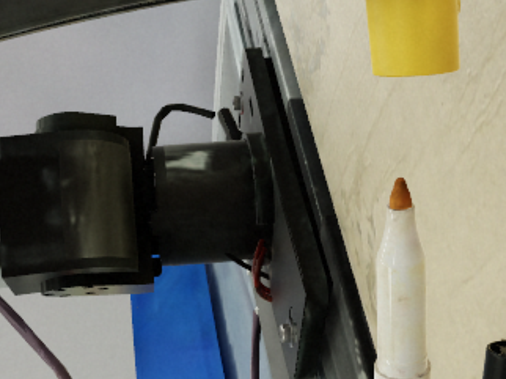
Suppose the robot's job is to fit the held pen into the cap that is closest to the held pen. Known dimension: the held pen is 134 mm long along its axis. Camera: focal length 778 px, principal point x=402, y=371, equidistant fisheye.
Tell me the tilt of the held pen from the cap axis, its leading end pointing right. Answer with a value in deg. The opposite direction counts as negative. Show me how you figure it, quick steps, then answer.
Leading end at x=400, y=177
30 mm back along its center line: x=402, y=346
If it were straight, that would be at x=413, y=354
The difference has a component of 11.1 px left
At about 5.97 px/mm, that's 11.1 / 5.97 = 1.9 mm
Its rear end leans asin(1.9 / 30) = 4° that way, so its leading end points right
Final answer: 4
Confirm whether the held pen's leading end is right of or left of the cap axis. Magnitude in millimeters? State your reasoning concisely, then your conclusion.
Leading end at x=400, y=177, cap at x=416, y=71
Gap along the axis ≈ 17.9 mm
Pushed straight in, it lands at x=391, y=60
Its miss has a component of 23.8 px left
Scale that way ≈ 7.47 px/mm
Offset = 23.8 / 7.47 = 3.2 mm
Final answer: Left, 3.2 mm
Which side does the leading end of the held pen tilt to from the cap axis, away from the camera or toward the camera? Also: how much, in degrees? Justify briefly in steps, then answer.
Leading end at x=400, y=177
30 mm back along its center line: x=402, y=346
If it were straight, that would be at x=413, y=354
The difference has a component of 7.6 px away from the camera
At about 2.68 px/mm, that's 7.6 / 2.68 = 2.8 mm
Its rear end leans asin(2.8 / 30) = 5° that way, so its leading end points toward the camera
Final answer: Toward, 5°
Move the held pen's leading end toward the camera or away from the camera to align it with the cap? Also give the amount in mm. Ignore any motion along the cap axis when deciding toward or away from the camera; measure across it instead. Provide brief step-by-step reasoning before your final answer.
Leading end at x=400, y=177, cap at x=416, y=71
Gap along the axis ≈ 17.9 mm
Pushed straight in, it lands at x=391, y=60
Its miss has a component of 12.4 px away from the camera
Scale that way ≈ 0.71 px/mm
Offset = 12.4 / 0.71 = 17.5 mm
Final answer: Toward, 17.5 mm
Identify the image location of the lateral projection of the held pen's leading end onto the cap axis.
x=425, y=208
